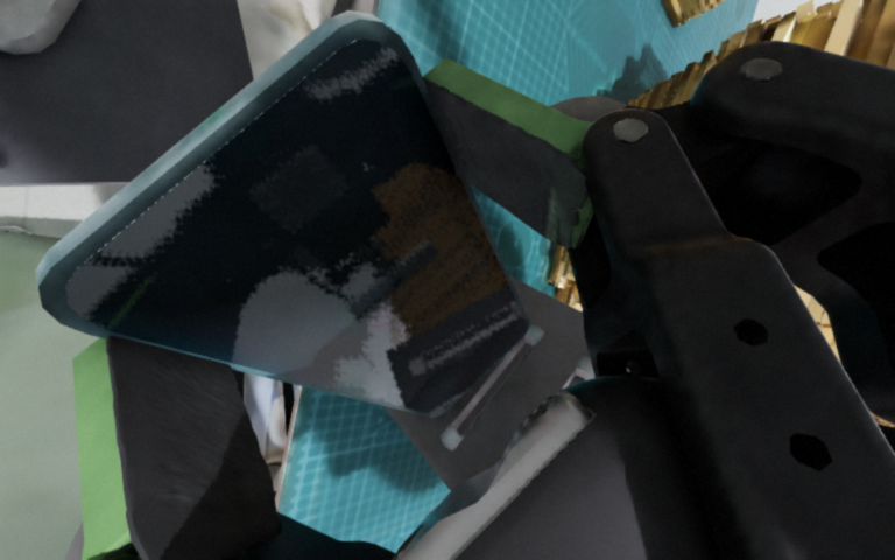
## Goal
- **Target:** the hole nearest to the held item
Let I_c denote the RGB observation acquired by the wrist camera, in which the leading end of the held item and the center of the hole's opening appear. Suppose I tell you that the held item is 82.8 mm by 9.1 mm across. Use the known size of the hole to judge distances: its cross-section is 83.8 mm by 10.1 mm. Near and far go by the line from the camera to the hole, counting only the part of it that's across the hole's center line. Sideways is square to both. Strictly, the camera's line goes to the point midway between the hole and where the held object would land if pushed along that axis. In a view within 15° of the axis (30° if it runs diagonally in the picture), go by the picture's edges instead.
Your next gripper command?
Swing the held item's tail end 8.4° right and 3.7° away from the camera, pivoting on its leading end. Turn it 10.6° counterclockwise, as seen from its tail end. Shift the held item 3.9 mm right and 2.6 mm towards the camera. Then push it straight in.
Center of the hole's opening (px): [495, 381]
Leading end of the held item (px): [482, 368]
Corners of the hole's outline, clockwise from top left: [525, 333], [537, 340], [460, 438], [449, 427]
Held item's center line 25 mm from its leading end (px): [469, 357]
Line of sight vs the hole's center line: 20.0°
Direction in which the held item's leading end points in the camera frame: [0.39, 0.49, 0.78]
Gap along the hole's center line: 23.6 mm
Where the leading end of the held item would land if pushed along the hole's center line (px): [488, 381]
